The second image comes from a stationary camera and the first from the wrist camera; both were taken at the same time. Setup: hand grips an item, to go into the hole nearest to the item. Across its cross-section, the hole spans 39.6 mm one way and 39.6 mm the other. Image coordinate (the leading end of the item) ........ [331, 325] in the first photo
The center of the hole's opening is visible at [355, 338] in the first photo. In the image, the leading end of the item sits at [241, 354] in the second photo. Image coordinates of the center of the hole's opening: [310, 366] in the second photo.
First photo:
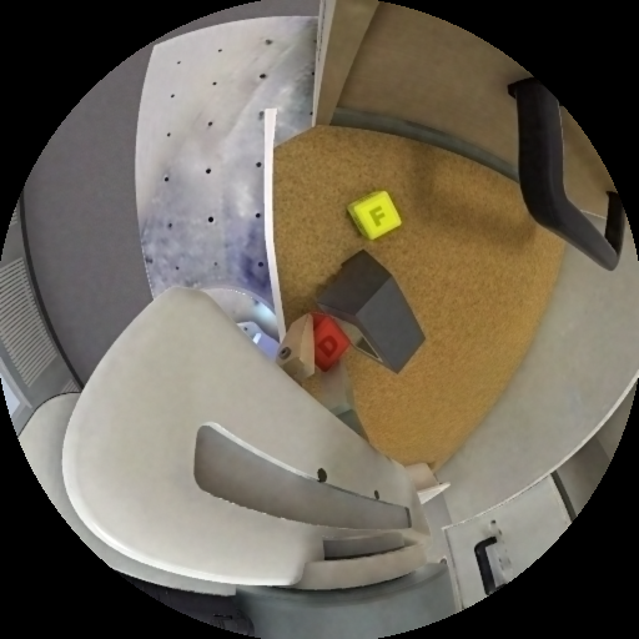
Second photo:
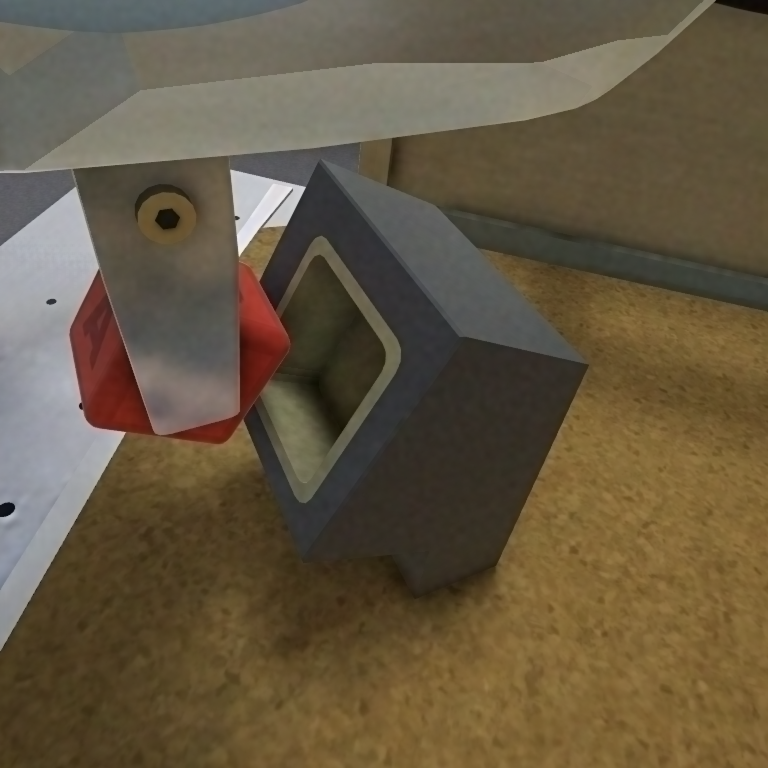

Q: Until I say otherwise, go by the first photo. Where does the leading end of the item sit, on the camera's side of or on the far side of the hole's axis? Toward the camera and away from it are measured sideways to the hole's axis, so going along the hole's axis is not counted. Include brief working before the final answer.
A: The first photo: leading end at [331, 325], hole at [355, 338]
The second photo: leading end at [241, 354], hole at [310, 366]
Let g be the gap along the axis, d the offset away from the first photo's camera, and s the offset to the right in the first photo
s ≈ -21.7 mm
In the first photo it looks 6.2 mm out along the axis: 0.98 g + 0.21 d + 0.01 s = 6.2
In the second photo it looks -0.5 mm across the axis (down is positive): 1.0 d + 0.07 s = -0.5
Solving: g = 6.3 mm, d = 1.0 mm
Answer: far side

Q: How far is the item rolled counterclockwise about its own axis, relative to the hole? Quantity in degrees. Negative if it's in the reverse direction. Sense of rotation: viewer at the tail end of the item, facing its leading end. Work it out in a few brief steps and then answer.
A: Across its leading end, its midline runs from [320, 312] to [342, 338]
Matched to the hole, that would run from [320, 312] to [341, 338]
So it's rolled about 1° counterclockwise
Answer: 1

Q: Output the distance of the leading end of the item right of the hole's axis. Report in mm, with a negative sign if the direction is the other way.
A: -21.7

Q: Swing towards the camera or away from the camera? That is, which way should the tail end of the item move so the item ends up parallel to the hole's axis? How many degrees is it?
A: away, 5°

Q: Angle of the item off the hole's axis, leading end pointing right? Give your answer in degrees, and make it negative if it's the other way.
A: -3

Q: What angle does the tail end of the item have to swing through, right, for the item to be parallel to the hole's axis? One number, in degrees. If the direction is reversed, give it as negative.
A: -3
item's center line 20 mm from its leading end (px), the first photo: [315, 343]
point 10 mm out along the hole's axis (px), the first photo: [347, 346]
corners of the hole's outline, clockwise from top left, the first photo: [331, 317], [356, 328], [380, 360], [354, 345]
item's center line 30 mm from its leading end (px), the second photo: [121, 324]
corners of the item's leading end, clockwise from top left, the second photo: [254, 265], [298, 345], [228, 448], [196, 362]
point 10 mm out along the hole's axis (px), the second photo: [272, 361]
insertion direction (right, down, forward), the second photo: [0.76, 0.10, 0.65]
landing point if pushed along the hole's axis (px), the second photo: [264, 358]
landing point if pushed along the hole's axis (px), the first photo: [336, 320]

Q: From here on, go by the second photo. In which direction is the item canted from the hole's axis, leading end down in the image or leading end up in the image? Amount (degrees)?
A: down, 5°

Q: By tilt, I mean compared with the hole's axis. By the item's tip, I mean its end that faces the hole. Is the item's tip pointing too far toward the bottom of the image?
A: Yes
